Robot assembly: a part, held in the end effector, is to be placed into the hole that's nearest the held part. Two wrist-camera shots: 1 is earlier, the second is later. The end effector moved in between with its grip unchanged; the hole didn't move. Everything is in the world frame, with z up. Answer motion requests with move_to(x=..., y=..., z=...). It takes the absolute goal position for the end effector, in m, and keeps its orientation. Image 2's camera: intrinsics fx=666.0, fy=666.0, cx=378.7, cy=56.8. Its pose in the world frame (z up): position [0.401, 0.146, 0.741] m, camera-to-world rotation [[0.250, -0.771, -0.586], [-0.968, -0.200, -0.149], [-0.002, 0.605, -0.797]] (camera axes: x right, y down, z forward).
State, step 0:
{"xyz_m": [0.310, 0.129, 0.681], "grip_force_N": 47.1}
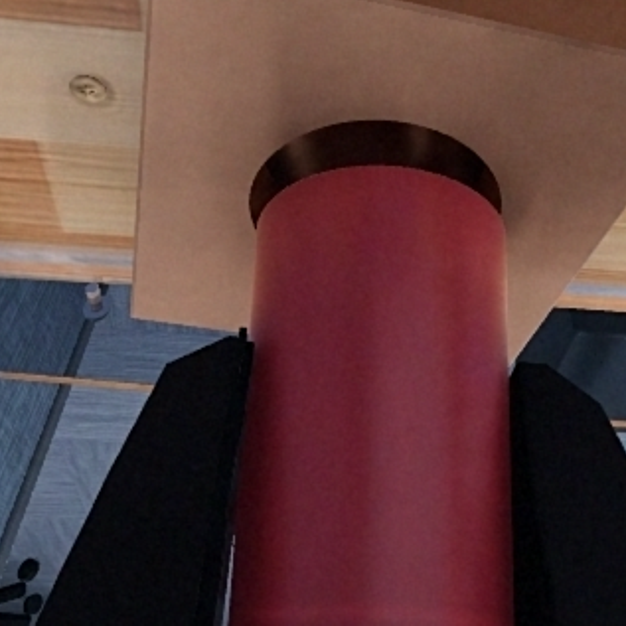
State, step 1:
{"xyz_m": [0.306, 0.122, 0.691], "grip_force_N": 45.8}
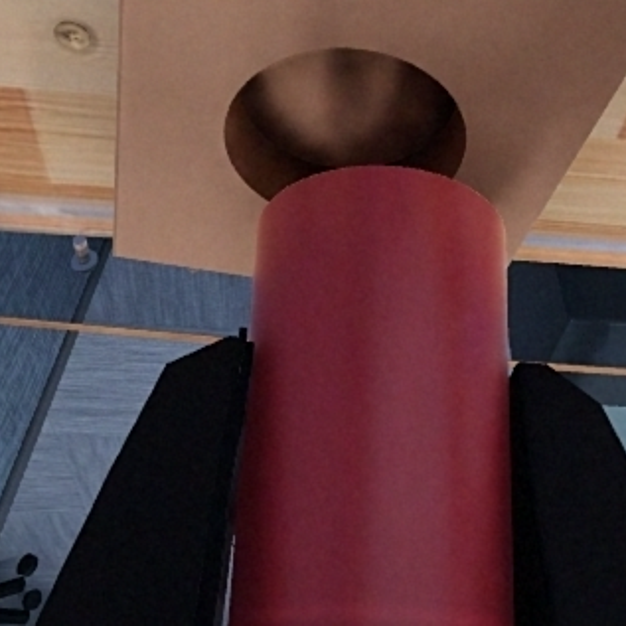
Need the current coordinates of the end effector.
[0.306, 0.122, 0.691]
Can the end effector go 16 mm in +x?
move_to(x=0.322, y=0.122, z=0.691)
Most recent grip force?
45.8 N
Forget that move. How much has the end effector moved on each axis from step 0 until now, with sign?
[-0.004, -0.007, 0.010]
